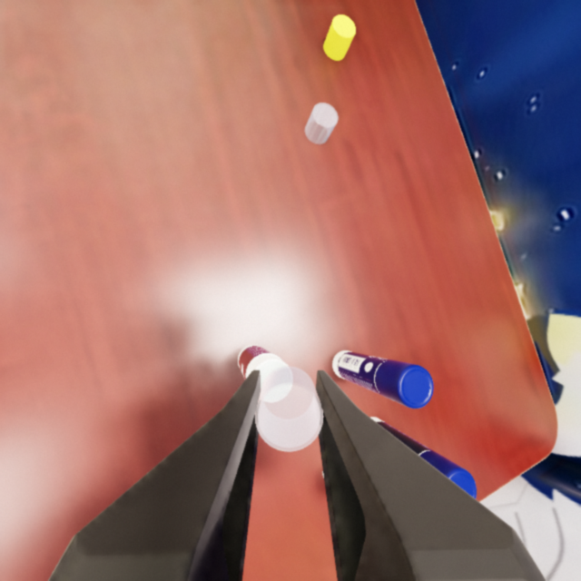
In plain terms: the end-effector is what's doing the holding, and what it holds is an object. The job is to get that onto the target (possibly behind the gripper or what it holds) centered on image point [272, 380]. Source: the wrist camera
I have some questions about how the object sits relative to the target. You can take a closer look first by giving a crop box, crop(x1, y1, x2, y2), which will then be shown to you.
crop(250, 330, 360, 440)
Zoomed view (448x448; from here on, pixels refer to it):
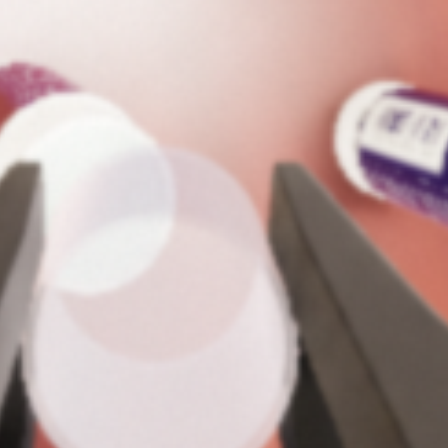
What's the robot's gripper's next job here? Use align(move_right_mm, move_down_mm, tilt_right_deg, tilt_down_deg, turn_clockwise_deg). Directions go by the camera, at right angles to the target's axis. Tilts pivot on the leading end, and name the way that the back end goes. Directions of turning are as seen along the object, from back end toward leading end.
align(-3.1, -2.0, 13, -6, 0)
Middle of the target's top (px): (93, 204)
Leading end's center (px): (155, 257)
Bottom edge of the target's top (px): (93, 295)
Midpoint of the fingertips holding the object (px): (156, 206)
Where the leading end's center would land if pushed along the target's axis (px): (116, 219)
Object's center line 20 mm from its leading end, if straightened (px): (207, 309)
